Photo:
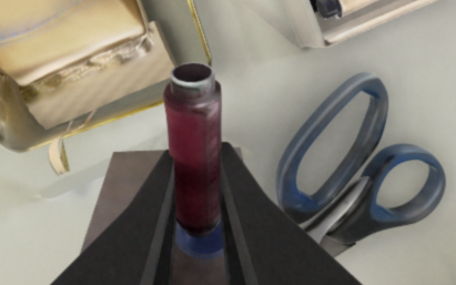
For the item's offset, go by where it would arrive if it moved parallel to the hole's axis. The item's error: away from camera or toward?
Away from the camera.

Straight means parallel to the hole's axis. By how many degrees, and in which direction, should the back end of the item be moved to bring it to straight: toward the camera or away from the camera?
4°, away from the camera

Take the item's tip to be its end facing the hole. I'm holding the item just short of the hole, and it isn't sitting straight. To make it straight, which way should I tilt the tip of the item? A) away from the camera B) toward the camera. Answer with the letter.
B

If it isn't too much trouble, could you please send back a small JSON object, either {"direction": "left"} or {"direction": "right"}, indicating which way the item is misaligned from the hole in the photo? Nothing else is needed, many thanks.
{"direction": "left"}

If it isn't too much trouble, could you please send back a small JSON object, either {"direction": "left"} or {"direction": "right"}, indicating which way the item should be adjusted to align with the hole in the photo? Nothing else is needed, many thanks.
{"direction": "right"}

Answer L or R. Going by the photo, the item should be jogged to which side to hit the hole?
R
